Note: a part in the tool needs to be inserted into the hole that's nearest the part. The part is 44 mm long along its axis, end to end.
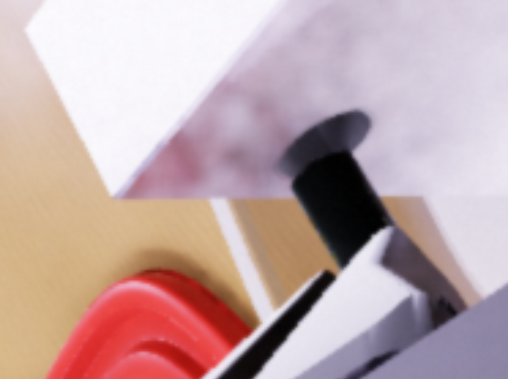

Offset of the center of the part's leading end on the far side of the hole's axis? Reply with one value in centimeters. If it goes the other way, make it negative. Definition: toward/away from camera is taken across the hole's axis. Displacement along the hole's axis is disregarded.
0.04
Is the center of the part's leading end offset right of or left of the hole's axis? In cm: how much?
left, 0.25 cm
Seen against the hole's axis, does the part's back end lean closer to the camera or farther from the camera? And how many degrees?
farther, 8°
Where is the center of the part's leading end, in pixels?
(315, 161)
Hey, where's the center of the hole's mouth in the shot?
(325, 145)
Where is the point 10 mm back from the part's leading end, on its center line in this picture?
(350, 218)
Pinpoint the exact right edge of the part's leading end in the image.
(344, 143)
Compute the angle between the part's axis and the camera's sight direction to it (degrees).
73°
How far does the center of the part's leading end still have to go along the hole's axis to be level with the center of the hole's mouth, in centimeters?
0.11 cm
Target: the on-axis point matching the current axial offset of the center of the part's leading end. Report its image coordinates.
(328, 151)
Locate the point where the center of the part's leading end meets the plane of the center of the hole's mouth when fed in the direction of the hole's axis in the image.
(311, 156)
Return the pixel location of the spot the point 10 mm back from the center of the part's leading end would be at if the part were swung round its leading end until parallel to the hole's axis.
(349, 216)
